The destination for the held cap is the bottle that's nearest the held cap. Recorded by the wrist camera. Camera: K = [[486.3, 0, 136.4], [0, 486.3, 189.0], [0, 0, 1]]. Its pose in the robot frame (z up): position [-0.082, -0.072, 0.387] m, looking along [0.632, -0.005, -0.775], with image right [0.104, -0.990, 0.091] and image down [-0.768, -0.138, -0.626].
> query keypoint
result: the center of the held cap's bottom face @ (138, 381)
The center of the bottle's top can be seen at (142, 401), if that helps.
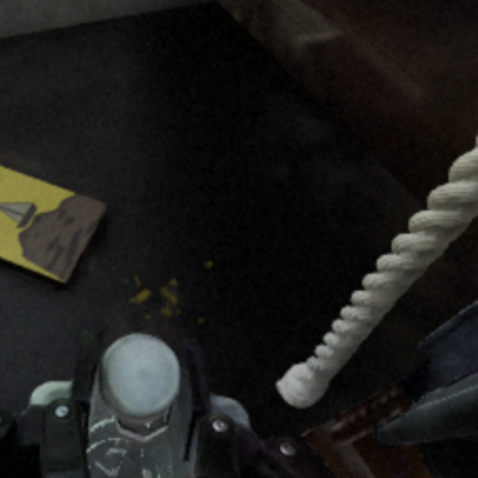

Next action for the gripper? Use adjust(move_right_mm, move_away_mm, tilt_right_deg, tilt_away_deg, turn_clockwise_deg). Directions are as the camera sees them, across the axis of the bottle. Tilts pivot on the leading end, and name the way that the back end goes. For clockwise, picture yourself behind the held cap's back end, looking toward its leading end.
adjust(3.7, -5.2, 1, 4, 0)
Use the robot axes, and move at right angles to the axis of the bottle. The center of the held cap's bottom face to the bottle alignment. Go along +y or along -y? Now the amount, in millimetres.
-y, 2.5 mm
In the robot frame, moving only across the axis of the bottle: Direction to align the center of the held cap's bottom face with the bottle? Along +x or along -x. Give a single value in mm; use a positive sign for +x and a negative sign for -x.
-5.9
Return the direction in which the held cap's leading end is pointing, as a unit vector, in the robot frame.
[0.07, -0.03, -1.00]
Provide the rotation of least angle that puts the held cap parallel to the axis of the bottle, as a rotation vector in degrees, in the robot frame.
[2, 4, 0]
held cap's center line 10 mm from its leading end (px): (139, 374)
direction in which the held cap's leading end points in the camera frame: [-0.06, 0.58, 0.81]
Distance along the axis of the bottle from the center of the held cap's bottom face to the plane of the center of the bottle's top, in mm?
Unclear from this far: roughly 0 to 11 mm. A closer look would help.
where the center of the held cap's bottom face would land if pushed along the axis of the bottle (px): (137, 384)
